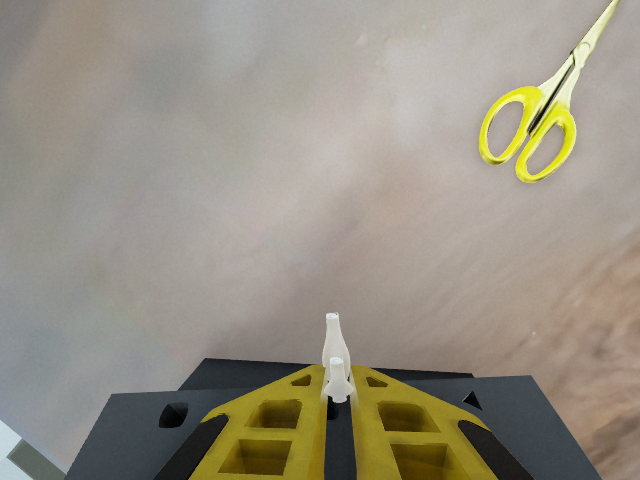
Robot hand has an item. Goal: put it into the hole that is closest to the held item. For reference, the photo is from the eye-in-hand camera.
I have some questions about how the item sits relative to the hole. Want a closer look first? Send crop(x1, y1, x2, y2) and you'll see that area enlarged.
crop(290, 330, 390, 430)
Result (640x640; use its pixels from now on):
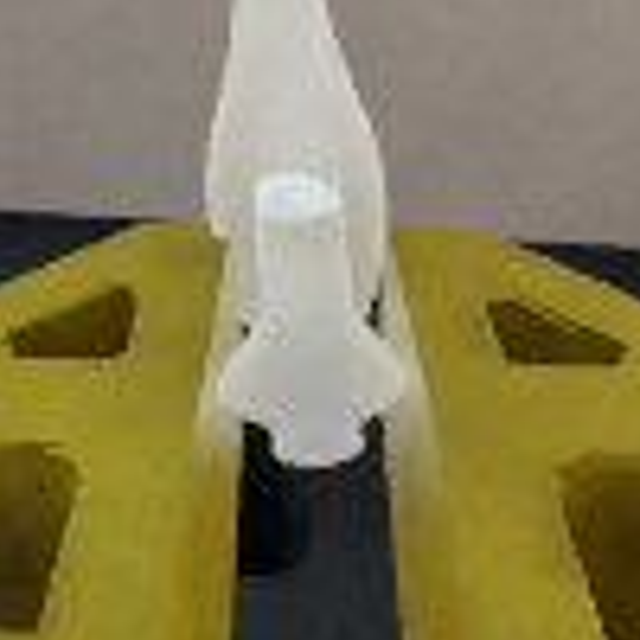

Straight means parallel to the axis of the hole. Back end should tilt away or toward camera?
away

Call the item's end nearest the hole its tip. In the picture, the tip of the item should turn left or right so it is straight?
left

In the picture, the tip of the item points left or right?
right

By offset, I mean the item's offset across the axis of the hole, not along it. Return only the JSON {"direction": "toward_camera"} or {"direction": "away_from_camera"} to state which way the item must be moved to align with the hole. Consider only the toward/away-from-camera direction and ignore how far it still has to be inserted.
{"direction": "toward_camera"}
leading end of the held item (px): x=318, y=447
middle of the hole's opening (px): x=234, y=495
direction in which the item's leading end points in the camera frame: [0.07, 0.64, 0.77]
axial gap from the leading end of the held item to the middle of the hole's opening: 2.5 mm
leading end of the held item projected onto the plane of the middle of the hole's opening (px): x=316, y=461
